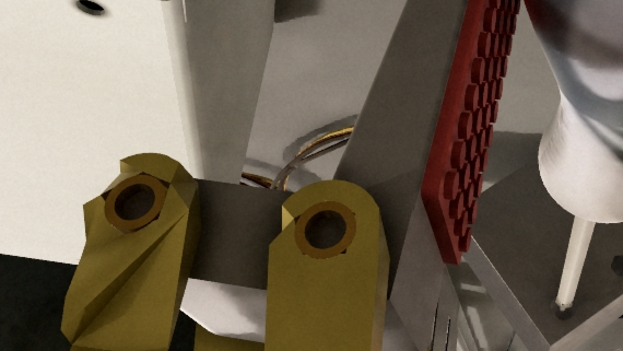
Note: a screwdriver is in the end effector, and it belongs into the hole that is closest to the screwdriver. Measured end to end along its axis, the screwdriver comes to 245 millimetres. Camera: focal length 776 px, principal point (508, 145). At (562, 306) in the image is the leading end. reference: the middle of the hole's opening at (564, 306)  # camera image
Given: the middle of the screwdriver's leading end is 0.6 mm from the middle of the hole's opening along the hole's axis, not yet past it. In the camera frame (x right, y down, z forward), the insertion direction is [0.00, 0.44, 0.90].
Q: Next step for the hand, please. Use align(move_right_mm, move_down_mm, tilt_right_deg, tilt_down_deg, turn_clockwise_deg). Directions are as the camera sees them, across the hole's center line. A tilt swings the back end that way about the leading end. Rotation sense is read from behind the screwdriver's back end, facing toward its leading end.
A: align(0.5, -0.1, 0, 0, 0)
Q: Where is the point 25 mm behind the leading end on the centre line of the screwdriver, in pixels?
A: (567, 287)
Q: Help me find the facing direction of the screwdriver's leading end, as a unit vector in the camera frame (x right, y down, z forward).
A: [0.00, 0.44, 0.90]
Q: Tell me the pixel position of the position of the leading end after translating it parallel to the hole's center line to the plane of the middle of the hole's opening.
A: (562, 306)
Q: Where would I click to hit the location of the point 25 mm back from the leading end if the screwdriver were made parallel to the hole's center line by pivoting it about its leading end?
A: (567, 287)
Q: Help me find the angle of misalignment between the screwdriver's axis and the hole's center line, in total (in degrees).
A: 0
